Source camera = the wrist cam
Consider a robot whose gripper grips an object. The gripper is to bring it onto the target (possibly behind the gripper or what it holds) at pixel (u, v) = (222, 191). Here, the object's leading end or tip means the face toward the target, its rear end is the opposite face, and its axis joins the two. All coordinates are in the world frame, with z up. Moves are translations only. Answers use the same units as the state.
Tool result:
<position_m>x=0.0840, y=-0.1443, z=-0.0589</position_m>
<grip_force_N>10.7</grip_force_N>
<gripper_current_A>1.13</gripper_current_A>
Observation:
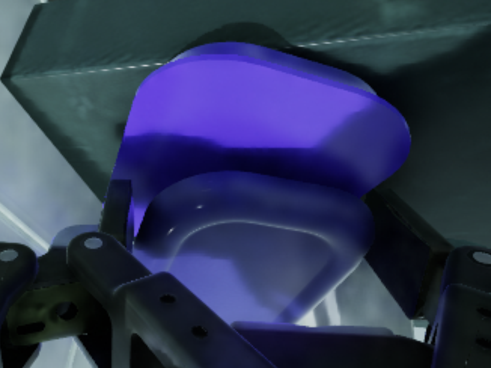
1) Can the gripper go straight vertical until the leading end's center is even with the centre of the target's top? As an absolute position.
x=0.0840, y=-0.1443, z=-0.0763
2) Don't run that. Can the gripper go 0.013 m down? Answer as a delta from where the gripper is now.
x=0.0000, y=0.0000, z=-0.0130
